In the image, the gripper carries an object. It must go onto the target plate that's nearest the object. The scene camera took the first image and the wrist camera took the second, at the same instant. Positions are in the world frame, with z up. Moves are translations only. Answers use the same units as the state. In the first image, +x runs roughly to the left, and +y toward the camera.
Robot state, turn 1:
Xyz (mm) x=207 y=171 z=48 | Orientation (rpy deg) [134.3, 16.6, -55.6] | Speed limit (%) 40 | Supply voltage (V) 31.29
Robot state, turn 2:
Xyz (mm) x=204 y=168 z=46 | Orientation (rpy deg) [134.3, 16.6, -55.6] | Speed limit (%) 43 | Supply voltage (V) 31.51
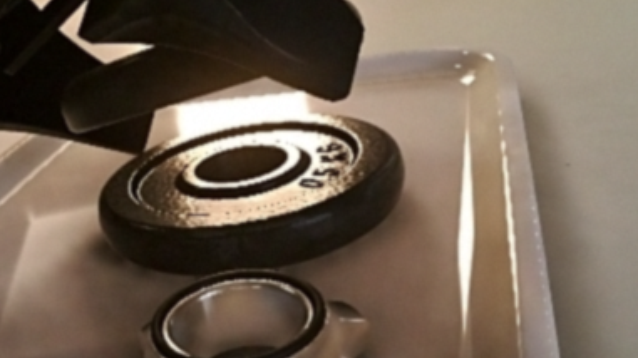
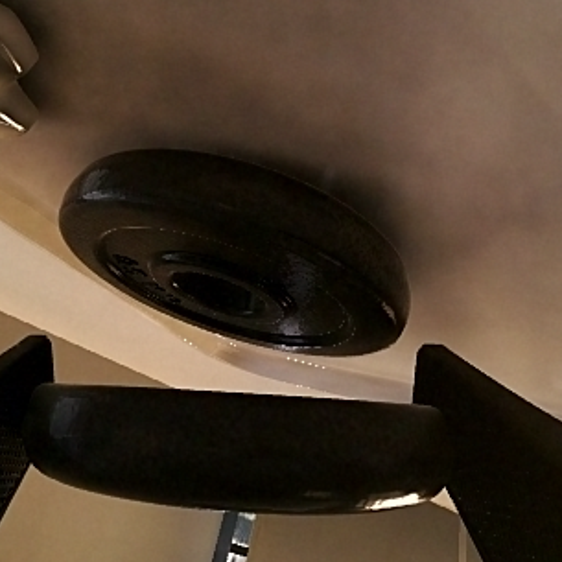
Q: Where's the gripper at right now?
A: x=204 y=168 z=46
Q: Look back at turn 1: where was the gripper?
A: x=207 y=171 z=48
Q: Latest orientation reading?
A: [134.3, 16.6, -55.6]
